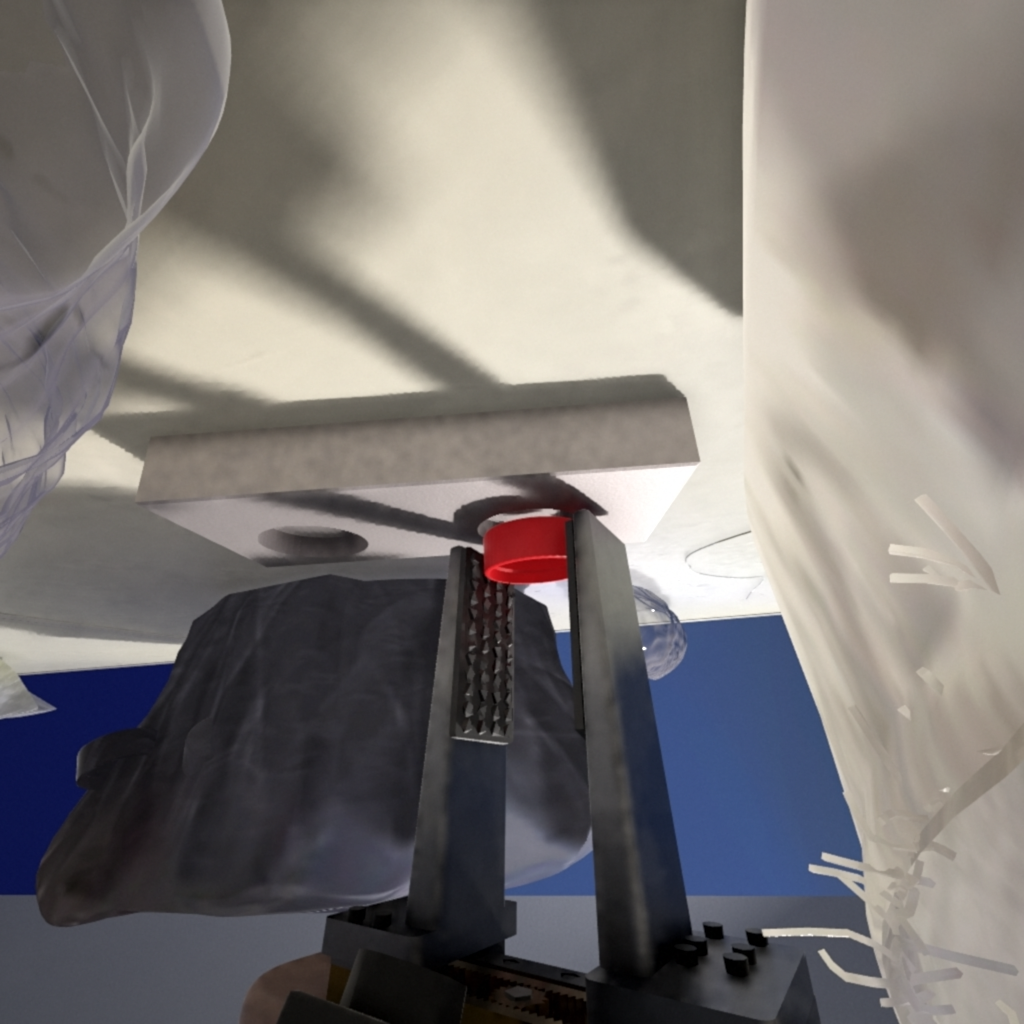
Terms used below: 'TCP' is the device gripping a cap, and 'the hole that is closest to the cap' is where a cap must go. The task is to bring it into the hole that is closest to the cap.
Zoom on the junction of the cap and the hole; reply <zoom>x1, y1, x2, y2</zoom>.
<zoom>440, 450, 630, 640</zoom>
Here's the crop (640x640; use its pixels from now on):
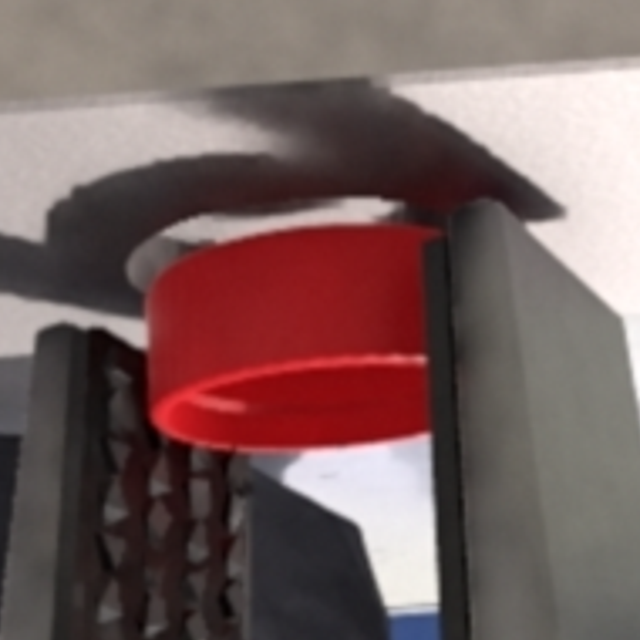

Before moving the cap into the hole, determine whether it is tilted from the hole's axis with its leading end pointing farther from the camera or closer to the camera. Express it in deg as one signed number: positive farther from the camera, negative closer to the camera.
0.2

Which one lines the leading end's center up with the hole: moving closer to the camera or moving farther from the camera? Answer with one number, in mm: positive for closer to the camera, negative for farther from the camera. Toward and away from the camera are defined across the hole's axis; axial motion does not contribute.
-3

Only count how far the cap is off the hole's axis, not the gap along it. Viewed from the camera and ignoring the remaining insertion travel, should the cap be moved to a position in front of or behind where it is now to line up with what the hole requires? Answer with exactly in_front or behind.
behind

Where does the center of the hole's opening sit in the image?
(302, 263)

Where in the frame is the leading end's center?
(321, 280)

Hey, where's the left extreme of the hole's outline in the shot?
(127, 276)

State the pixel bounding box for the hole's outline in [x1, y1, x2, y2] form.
[126, 198, 477, 316]

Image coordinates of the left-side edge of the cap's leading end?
(146, 294)

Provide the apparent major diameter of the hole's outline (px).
352

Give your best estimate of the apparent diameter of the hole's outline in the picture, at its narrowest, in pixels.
115

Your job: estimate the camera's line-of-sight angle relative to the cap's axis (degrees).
71.4

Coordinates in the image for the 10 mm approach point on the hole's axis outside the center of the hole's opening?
(310, 372)

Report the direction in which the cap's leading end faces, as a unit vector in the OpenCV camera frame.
[-0.06, -0.93, 0.36]

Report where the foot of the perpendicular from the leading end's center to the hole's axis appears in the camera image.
(304, 293)

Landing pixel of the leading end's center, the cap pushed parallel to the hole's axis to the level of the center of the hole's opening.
(318, 249)

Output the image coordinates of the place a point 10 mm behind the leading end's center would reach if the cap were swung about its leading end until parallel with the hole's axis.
(330, 393)

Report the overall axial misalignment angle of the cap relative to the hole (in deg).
0.2
